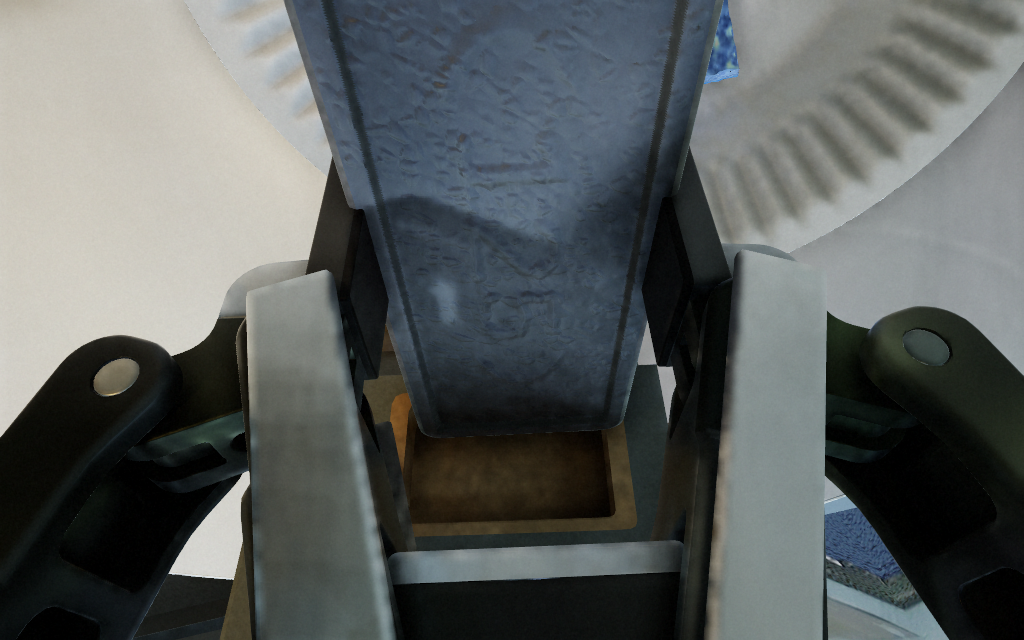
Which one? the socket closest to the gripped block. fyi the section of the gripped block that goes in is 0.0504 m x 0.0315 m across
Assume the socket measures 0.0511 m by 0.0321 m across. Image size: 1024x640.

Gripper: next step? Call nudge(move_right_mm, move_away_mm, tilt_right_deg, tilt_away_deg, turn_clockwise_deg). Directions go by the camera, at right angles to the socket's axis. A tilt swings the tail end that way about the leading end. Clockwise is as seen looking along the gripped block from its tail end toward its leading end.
nudge(-5.2, -19.1, -1, -1, 1)
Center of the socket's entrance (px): [506, 456]
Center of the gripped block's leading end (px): [519, 383]
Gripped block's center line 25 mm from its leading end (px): [517, 327]
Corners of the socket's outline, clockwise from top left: [409, 402], [602, 395], [616, 517], [398, 524]
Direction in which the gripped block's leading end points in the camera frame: [0.03, 0.61, 0.79]
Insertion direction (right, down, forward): [0.05, 0.59, 0.81]
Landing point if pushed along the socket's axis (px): [519, 387]
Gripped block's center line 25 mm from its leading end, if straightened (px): [514, 329]
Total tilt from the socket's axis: 2 degrees
